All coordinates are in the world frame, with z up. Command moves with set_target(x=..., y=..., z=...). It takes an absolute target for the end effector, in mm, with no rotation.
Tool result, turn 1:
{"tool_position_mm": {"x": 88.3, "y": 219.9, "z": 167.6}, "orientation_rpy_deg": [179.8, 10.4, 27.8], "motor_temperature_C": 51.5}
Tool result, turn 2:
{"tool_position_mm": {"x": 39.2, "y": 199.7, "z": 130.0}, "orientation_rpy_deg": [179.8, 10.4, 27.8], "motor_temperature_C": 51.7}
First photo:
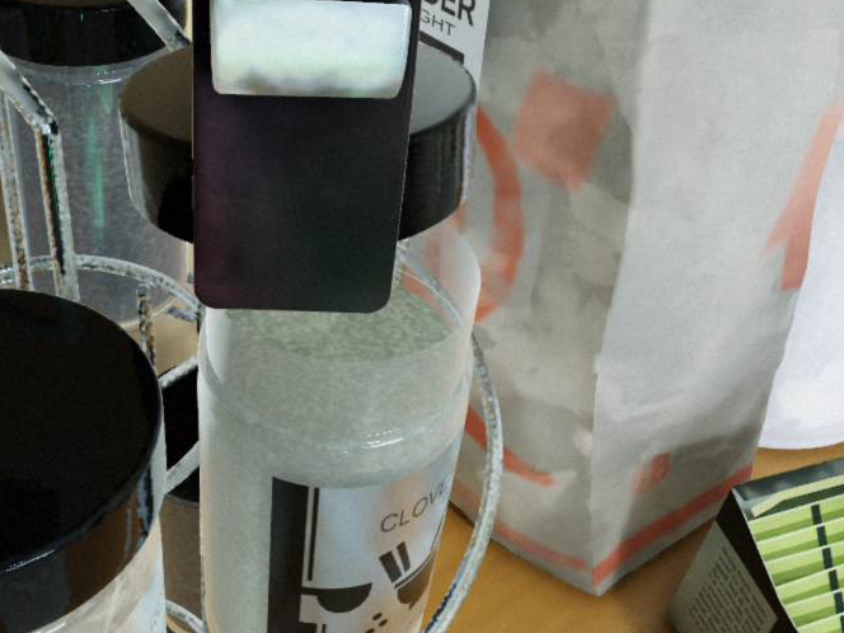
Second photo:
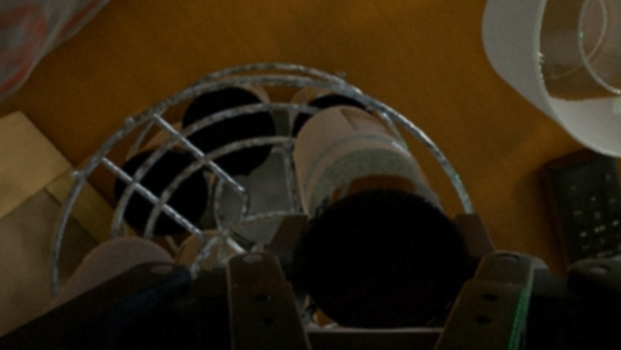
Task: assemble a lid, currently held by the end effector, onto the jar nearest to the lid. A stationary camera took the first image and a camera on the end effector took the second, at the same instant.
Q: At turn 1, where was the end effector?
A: {"x": 88.3, "y": 219.9, "z": 167.6}
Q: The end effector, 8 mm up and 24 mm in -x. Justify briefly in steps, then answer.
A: Now at {"x": 39.2, "y": 199.7, "z": 130.0}
Move by {"x": -24.0, "y": 0.0, "z": 8.0}
x: 39.2 - 24.0 = 15.2
y: 199.7 + 0.0 = 199.7
z: 130.0 + 8.0 = 138.0
Final answer: set_target(x=15.2, y=199.7, z=138.0)
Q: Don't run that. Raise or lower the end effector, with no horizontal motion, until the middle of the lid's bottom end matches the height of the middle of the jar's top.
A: set_target(x=39.2, y=199.7, z=99.8)
